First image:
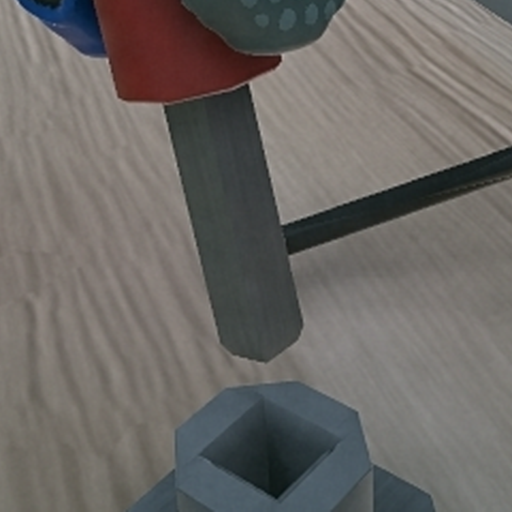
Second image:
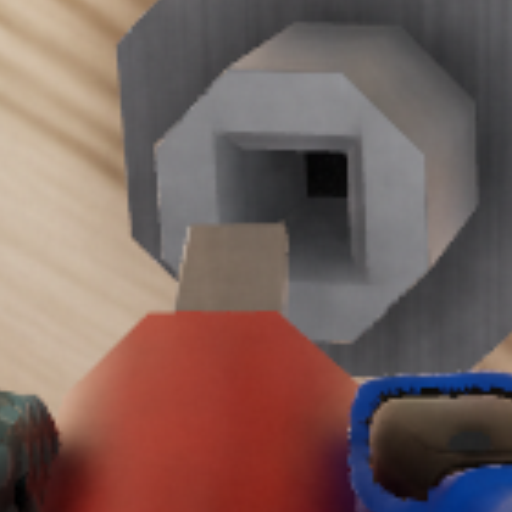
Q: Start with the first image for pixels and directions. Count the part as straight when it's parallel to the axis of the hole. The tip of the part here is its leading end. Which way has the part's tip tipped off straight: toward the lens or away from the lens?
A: Toward the lens, by 13°.
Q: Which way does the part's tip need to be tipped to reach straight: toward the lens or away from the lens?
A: Away from the lens, by 13°.
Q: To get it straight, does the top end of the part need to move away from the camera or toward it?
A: Toward
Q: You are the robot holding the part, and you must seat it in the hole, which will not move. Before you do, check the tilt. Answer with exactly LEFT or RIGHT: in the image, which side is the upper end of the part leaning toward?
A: LEFT
